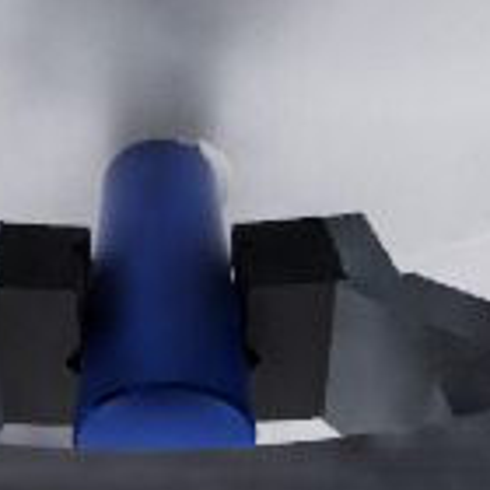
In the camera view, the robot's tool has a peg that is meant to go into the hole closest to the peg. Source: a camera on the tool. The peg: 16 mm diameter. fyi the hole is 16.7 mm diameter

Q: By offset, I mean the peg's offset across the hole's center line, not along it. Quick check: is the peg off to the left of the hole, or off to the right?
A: It's off to the left.
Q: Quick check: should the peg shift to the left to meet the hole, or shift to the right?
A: It should shift to the right.
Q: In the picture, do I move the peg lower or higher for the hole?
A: Move it lower in the picture.
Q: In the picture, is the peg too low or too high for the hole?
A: It's too high in the picture.
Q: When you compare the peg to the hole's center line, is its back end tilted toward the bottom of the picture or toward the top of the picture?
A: Down
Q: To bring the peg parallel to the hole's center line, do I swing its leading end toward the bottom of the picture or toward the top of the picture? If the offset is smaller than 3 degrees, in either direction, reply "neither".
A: Down
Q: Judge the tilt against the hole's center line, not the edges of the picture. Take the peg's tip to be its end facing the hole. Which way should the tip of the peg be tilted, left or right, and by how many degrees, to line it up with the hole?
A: Left, 16 degrees
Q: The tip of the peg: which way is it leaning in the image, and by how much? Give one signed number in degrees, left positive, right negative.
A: -16°
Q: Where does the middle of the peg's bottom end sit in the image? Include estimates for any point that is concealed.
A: [159, 187]
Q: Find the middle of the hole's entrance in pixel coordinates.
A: [178, 190]
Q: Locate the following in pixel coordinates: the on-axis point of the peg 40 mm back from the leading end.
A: [163, 380]
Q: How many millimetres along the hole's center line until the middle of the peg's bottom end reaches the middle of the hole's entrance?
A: 6.5 mm
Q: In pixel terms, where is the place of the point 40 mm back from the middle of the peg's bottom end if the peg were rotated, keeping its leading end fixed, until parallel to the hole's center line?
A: [279, 338]
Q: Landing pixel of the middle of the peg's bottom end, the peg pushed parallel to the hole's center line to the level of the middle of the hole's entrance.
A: [147, 170]
